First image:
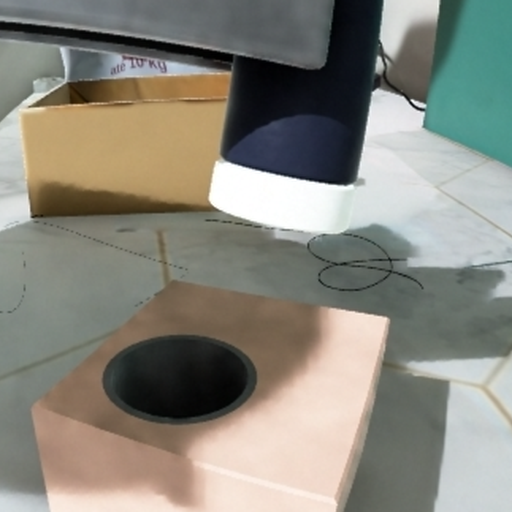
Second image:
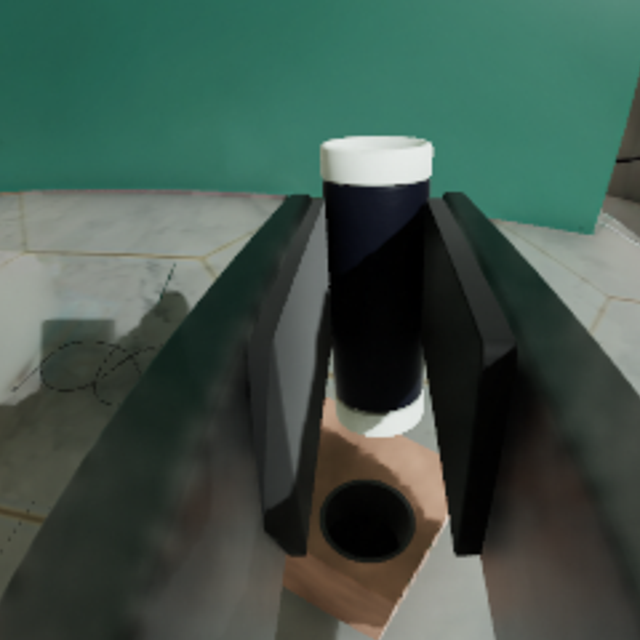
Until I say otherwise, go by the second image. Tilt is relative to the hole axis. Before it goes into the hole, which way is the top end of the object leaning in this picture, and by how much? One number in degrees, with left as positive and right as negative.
9°

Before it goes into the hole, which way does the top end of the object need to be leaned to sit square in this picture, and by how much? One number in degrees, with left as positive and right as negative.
-9°

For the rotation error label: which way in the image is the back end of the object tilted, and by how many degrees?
Left, 9°

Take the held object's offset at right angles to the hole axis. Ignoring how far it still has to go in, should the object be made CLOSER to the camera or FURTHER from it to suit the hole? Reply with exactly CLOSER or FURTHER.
CLOSER

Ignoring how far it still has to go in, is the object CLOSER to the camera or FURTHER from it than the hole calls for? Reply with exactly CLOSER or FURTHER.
FURTHER

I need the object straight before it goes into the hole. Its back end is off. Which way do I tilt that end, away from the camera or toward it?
Toward the camera.

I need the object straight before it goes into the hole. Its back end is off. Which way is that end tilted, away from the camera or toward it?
Away from the camera.

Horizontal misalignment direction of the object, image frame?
left

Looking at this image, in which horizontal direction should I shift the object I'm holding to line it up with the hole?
To the right.
